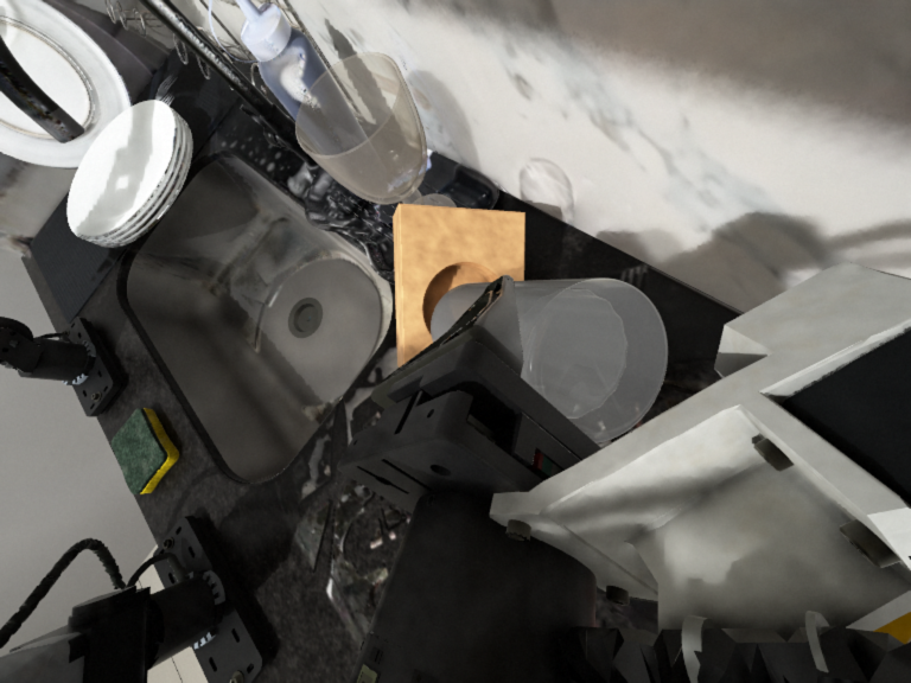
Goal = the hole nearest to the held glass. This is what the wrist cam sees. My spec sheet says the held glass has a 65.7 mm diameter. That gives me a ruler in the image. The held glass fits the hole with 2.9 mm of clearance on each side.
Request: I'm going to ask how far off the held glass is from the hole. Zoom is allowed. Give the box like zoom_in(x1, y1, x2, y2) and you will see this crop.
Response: zoom_in(390, 140, 720, 470)
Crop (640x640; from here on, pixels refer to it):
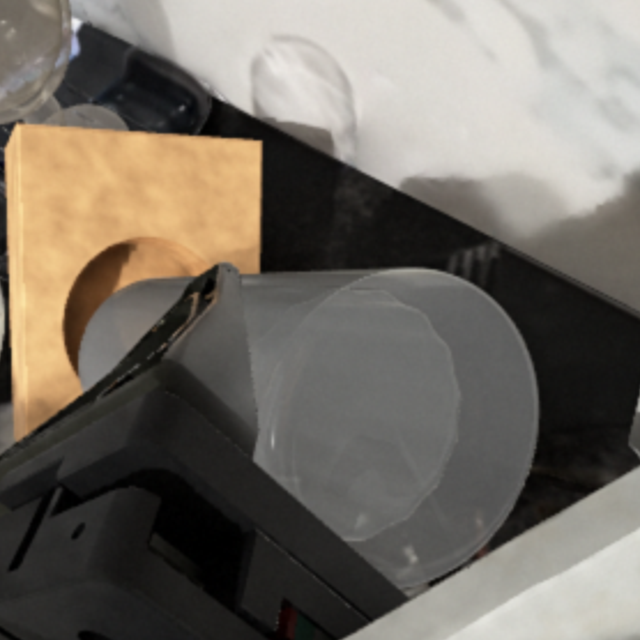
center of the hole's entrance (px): x=149, y=327
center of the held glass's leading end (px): x=160, y=362
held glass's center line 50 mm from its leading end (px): x=211, y=377
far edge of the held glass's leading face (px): x=235, y=373
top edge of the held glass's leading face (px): x=173, y=278
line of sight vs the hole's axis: 19 deg
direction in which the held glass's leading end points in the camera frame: [-0.28, -0.14, 0.95]
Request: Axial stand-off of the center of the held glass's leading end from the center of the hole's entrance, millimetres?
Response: Can't tell exactly at this size: probably 7 to 35 mm. A closer look would settle it.
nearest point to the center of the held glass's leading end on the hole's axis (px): x=159, y=327
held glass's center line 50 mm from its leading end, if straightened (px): x=212, y=374
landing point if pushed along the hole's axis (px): x=150, y=360
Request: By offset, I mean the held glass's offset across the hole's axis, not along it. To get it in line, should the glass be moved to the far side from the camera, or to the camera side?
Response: To the camera side, 2.5 mm.
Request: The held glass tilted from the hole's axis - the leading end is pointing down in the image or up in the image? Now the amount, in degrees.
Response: up, 1 deg
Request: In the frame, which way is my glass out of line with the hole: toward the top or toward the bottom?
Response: bottom
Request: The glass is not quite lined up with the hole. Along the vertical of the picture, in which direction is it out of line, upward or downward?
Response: Downward
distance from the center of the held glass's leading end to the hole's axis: 13.6 mm
